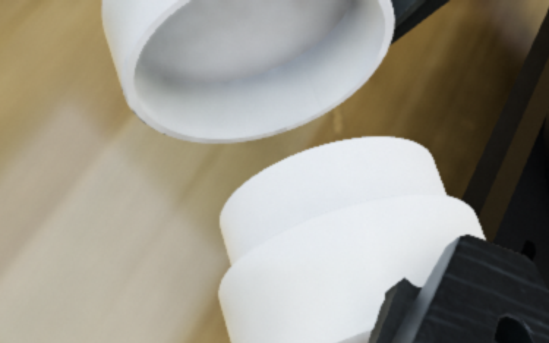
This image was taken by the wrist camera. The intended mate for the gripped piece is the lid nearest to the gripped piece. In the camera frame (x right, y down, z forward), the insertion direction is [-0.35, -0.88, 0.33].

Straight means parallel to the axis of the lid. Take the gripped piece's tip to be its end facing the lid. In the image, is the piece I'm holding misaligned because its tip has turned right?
Yes

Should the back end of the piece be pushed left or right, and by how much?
Right, 2°

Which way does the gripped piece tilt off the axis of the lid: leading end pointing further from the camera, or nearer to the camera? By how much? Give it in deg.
nearer, 1°

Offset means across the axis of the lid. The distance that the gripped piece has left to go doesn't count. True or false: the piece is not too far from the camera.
False

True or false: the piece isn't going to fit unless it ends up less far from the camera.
True

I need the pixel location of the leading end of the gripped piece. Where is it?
(329, 198)

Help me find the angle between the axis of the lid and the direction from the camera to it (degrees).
55°

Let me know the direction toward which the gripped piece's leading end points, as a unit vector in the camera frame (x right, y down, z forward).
[-0.31, -0.90, 0.31]

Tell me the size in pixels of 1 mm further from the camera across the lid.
5.0

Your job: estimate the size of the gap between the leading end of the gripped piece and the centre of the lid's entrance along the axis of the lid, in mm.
12.7 mm

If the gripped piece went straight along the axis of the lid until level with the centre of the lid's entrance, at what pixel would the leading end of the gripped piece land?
(298, 118)
